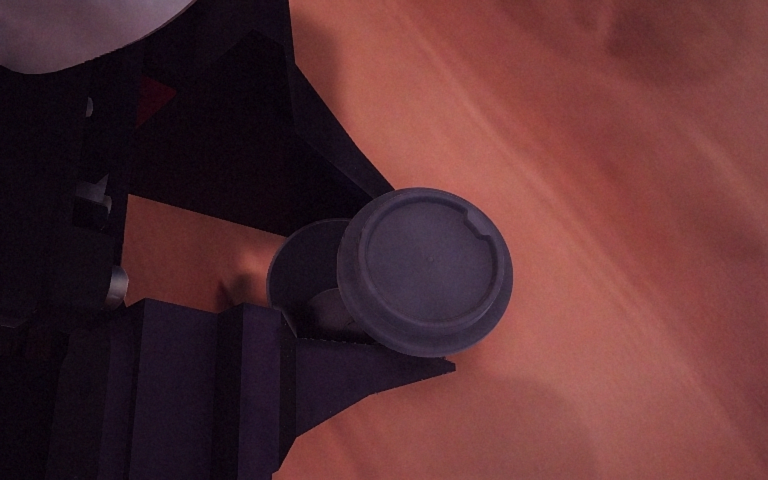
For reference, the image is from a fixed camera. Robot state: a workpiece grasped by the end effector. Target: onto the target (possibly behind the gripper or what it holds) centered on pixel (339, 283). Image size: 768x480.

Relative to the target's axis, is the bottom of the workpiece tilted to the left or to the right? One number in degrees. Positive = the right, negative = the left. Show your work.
Bottom at (424, 270)
10 mm back along its center line: (434, 251)
If it were straight, that would be at (430, 252)
The difference has a component of 4.3 px to the right
At about 5.18 px/mm, that's 4.3 / 5.18 = 0.8 mm
Its rear end leans asin(0.8 / 10) = 5° that way, so its bottom points to the left
=> -5
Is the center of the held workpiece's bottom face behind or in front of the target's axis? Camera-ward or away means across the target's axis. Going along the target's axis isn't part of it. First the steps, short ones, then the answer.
Bottom at (424, 270), target at (339, 283)
Gap along the axis ≈ 5.1 mm
Pushed straight on, it lands at (421, 279)
Its miss has a component of 16.3 px away from the viewer
Scale that way ≈ 4.44 px/mm
Offset = 16.3 / 4.44 = 3.7 mm
=> behind
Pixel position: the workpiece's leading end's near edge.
(413, 356)
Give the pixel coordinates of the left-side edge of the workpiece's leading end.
(337, 254)
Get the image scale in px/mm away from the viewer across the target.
4.5
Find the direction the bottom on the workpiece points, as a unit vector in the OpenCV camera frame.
[-0.14, 0.41, 0.90]
